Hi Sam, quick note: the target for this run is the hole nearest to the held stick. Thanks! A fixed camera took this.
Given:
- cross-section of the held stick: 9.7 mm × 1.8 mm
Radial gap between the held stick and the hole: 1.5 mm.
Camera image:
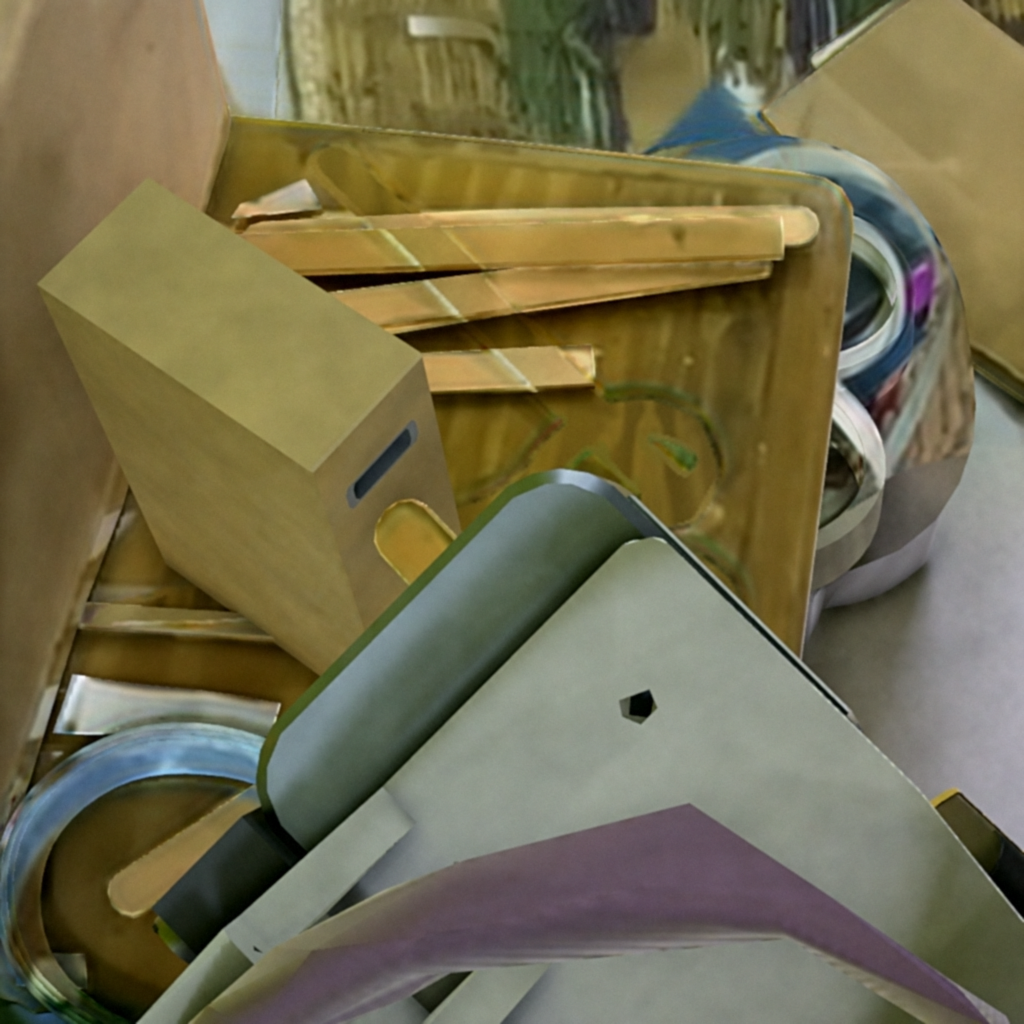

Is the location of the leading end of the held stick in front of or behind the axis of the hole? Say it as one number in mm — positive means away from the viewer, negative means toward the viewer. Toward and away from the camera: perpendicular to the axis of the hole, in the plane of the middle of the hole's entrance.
-8.2
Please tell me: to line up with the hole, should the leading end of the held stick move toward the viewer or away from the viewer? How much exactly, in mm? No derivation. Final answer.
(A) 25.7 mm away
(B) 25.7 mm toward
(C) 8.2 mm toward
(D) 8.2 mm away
D
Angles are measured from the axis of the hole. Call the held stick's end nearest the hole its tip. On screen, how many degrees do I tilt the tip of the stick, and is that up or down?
12°, down
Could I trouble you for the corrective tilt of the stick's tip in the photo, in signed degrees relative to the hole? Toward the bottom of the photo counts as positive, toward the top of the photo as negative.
+12°
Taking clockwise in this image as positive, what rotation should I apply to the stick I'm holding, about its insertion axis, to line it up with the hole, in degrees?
+26°
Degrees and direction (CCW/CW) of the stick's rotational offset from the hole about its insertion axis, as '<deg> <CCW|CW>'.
26 CCW
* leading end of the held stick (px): (386, 510)
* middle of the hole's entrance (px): (382, 464)
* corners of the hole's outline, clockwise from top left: (408, 426), (412, 442), (357, 502), (352, 486)
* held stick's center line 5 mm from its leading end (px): (408, 534)
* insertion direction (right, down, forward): [-0.77, -0.51, 0.37]
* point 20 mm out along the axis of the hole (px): (487, 534)
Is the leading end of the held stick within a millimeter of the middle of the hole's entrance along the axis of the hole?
no
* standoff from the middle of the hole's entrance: 8.4 mm
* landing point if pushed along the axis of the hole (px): (342, 480)
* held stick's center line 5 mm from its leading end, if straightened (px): (412, 528)
